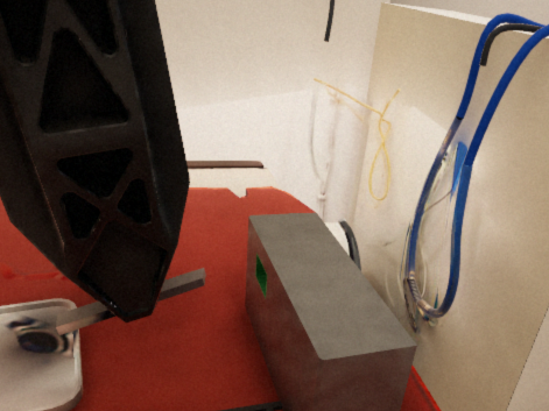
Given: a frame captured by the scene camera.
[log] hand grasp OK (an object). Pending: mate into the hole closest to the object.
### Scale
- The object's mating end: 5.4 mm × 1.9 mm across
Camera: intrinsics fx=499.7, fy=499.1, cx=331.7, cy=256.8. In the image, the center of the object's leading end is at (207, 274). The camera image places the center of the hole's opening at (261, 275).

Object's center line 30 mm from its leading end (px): (63, 321)
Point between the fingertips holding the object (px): (132, 304)
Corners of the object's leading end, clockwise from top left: (203, 267), (209, 274), (211, 282), (206, 274)
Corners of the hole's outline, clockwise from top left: (257, 254), (266, 274), (265, 297), (255, 275)
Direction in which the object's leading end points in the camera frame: [0.88, -0.31, 0.37]
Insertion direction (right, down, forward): [0.93, -0.07, 0.36]
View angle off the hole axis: 77 deg
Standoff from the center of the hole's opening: 13.0 mm
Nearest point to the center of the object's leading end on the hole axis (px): (205, 280)
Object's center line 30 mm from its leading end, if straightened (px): (56, 287)
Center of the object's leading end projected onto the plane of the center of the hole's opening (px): (264, 269)
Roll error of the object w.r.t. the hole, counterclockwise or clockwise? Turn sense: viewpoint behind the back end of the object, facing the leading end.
Counterclockwise
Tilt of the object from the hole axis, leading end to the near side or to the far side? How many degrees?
Far side, 1 deg
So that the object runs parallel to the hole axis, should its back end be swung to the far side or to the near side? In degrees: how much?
Far side, 1 deg
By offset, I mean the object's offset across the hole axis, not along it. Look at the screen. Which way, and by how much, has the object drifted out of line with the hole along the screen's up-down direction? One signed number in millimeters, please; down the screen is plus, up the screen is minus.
-1.2 mm
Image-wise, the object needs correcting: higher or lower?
Lower
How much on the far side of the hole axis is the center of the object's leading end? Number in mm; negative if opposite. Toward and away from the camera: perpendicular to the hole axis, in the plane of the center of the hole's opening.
-3.9
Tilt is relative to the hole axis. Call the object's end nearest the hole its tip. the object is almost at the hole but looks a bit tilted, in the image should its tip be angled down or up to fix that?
its tip should be angled down.
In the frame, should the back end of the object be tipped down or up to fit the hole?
up
